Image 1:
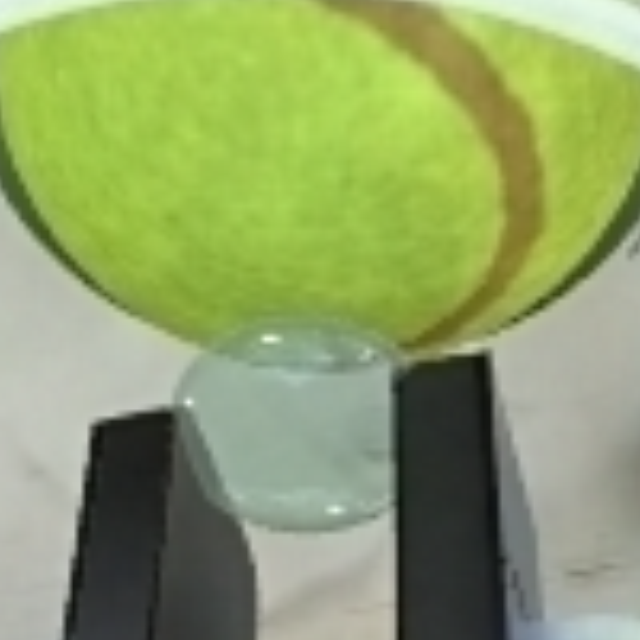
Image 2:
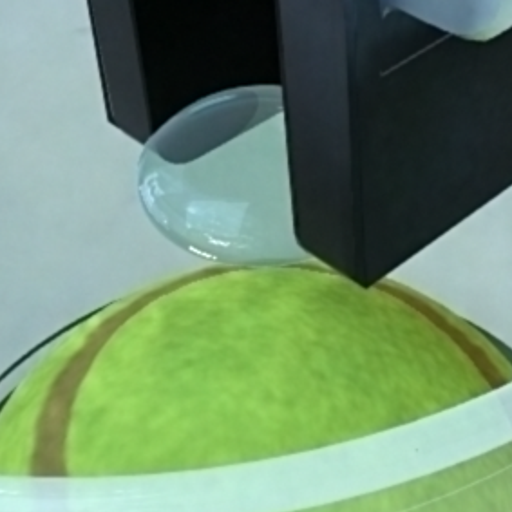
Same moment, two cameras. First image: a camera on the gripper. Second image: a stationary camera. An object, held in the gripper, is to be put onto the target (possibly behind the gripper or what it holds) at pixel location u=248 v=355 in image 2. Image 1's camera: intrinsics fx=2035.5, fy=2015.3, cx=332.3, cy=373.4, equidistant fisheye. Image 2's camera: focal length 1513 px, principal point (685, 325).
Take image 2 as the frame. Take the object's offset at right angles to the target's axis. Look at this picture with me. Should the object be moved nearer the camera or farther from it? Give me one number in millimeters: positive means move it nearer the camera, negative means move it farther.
+1.2 mm

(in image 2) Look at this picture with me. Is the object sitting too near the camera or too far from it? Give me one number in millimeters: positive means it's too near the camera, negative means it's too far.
-1.2 mm

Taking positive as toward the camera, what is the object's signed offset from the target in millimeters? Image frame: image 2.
-1.2 mm

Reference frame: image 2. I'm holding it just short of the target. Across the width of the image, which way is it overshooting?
To the right.

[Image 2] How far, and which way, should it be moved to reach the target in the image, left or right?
3.7 mm left

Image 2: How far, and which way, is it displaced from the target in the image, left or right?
3.7 mm right
